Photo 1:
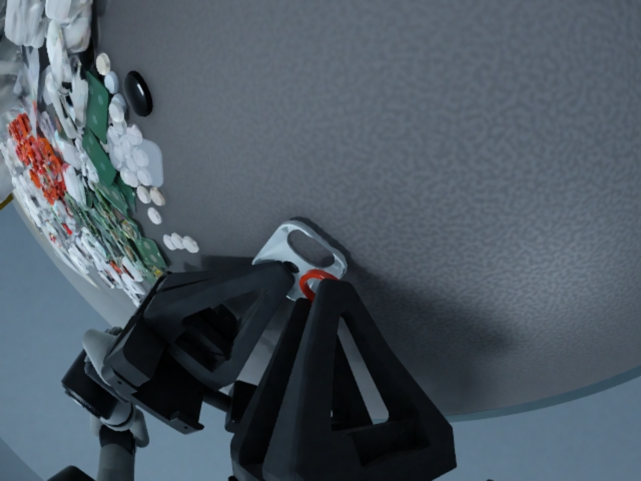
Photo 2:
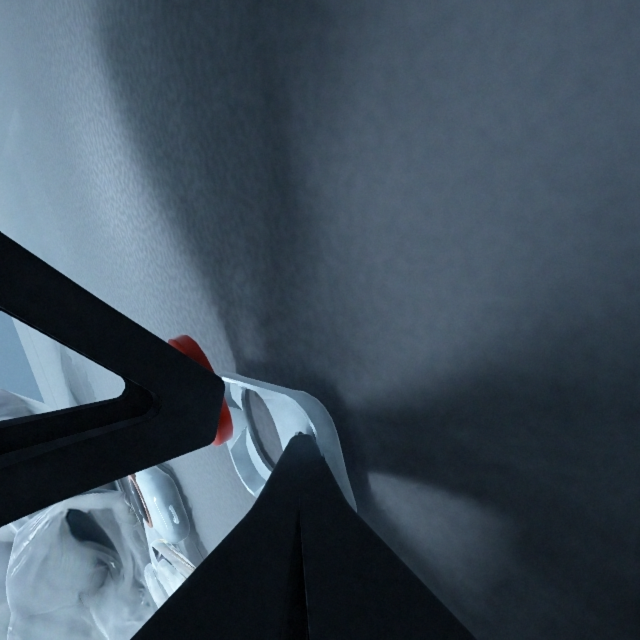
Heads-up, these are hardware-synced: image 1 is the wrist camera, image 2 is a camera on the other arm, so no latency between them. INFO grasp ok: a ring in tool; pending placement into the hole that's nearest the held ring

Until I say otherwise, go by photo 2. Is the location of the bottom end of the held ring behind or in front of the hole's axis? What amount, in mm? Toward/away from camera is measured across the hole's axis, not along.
Behind, 4.4 mm
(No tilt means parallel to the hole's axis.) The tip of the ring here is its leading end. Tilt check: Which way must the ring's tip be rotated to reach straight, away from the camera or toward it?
The tip must be rotated 2.2° away from the camera.
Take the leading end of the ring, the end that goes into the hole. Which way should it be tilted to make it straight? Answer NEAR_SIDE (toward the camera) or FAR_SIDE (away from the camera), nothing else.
FAR_SIDE
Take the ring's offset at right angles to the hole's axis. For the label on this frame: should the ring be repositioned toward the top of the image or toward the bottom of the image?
Bottom
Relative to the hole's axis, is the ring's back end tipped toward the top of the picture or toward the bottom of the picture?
Down
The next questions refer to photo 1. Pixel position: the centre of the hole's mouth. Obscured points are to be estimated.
(293, 268)
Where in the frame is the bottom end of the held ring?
(329, 291)
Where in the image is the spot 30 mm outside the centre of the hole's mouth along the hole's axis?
(263, 315)
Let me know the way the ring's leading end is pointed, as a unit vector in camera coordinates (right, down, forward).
[0.42, -0.58, 0.69]
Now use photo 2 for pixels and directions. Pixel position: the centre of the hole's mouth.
(269, 452)
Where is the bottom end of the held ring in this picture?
(206, 386)
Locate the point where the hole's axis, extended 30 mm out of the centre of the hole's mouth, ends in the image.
(148, 517)
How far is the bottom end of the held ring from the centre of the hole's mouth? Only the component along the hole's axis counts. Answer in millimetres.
6.1 mm
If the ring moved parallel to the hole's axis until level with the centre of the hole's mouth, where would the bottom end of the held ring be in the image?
(228, 377)
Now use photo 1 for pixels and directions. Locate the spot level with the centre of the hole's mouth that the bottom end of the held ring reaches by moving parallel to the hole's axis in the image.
(334, 281)
